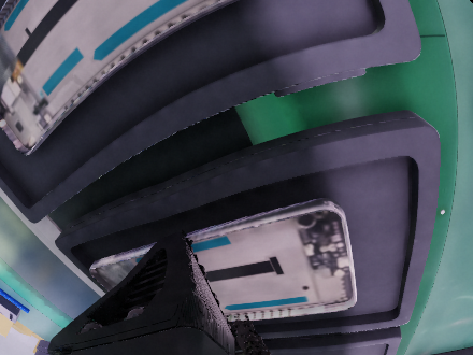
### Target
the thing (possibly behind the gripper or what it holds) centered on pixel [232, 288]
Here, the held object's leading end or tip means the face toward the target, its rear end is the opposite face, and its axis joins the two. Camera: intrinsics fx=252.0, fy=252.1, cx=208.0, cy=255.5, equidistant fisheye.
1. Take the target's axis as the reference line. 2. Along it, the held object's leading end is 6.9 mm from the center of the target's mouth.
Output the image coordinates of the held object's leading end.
(209, 280)

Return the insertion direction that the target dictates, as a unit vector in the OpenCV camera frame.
[0.23, -0.74, 0.63]

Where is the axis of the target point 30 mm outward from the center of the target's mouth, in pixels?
(223, 328)

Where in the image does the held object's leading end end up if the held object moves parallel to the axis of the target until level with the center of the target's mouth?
(211, 271)

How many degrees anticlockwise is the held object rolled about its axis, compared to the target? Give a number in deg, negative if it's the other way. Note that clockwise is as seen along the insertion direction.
2

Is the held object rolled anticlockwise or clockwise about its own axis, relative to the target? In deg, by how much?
2 degrees anticlockwise

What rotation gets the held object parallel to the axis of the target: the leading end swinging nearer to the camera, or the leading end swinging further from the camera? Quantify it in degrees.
1 degree nearer

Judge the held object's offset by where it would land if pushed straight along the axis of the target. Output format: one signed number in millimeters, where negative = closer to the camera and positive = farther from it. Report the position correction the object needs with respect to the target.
13.7

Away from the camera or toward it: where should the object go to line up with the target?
Away from it

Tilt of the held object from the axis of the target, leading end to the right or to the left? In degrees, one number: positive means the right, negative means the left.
1
